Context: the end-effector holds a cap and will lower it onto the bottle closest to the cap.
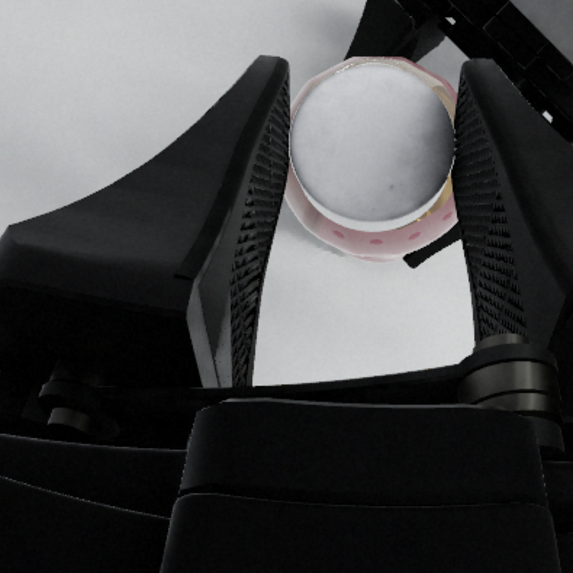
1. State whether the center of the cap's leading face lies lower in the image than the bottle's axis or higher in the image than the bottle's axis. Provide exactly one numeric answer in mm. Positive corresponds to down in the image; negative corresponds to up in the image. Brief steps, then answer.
Lower end at (372, 156), bottle at (373, 109)
Gap along the axis ≈ 21.1 mm
Pushed straight on, it lands at (374, 172)
Its miss has a component of 63.0 px down in the image
Scale that way ≈ 4.25 px/mm
Offset = 63.0 / 4.25 = 14.8 mm
So: +14.8

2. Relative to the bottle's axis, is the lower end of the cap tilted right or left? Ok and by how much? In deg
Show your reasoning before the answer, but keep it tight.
Lower end at (372, 156)
10 mm back along its center line: (372, 143)
If it were straight, that would be at (371, 147)
The difference has a component of 0.6 px right
At about 5.52 px/mm, that's 0.6 / 5.52 = 0.1 mm
Its rear end leans asin(0.1 / 10) = 1° that way, so its lower end points left
So: left, 1°

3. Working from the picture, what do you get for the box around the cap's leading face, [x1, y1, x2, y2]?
[295, 86, 449, 231]
